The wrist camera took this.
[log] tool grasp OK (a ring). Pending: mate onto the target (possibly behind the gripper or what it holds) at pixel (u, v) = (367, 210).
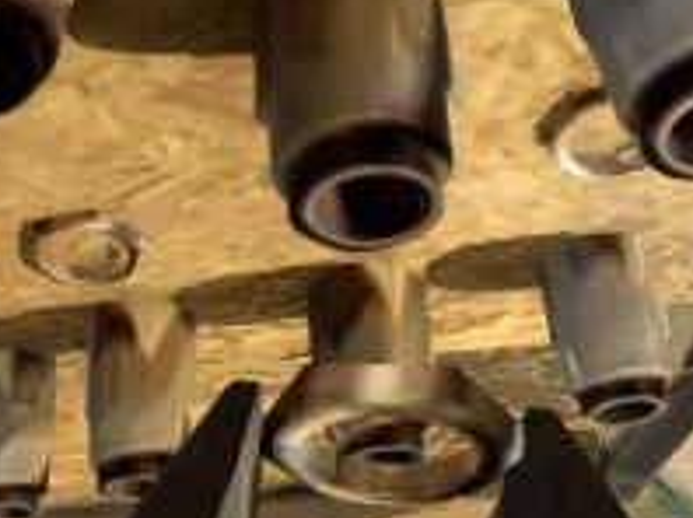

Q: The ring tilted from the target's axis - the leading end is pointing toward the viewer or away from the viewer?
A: Away
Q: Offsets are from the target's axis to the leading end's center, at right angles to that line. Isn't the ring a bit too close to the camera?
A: Yes
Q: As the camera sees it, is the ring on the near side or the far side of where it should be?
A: the near side
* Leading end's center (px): (390, 426)
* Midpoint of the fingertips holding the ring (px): (388, 433)
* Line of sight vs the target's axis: 56 degrees
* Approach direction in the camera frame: [-0.09, -0.93, 0.35]
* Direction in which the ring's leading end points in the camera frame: [0.05, -0.89, 0.46]
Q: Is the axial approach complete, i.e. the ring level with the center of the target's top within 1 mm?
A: No
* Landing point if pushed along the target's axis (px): (364, 169)
